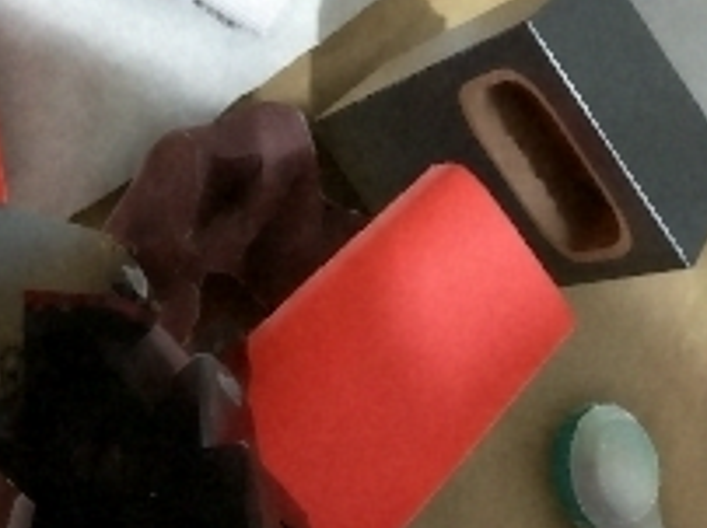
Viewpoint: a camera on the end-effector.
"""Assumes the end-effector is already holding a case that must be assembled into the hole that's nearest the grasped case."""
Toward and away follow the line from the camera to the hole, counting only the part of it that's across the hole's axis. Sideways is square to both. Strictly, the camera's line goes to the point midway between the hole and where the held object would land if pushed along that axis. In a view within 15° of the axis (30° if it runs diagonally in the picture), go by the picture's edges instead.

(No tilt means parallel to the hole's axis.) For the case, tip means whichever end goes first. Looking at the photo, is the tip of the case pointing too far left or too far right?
It's pointing too far right.
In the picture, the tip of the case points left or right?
right
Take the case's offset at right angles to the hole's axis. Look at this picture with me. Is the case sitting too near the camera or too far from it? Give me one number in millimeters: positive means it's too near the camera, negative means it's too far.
-2.8 mm
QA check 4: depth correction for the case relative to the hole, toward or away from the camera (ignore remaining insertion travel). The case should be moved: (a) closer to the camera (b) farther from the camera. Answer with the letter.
a
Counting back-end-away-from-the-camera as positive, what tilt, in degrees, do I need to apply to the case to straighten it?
-15.2 degrees
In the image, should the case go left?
Yes
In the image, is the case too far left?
No
